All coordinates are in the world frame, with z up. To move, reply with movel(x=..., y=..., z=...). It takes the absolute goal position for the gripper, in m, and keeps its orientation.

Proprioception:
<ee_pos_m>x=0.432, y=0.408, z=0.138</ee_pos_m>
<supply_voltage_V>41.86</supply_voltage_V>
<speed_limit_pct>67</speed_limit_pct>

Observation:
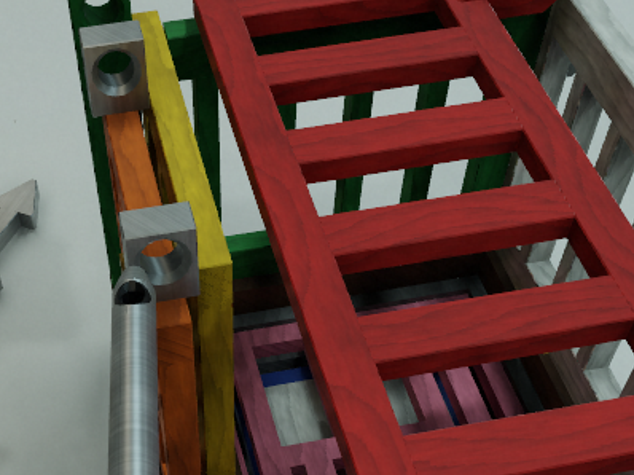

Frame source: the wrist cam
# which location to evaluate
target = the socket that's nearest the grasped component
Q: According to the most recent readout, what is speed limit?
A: 67%
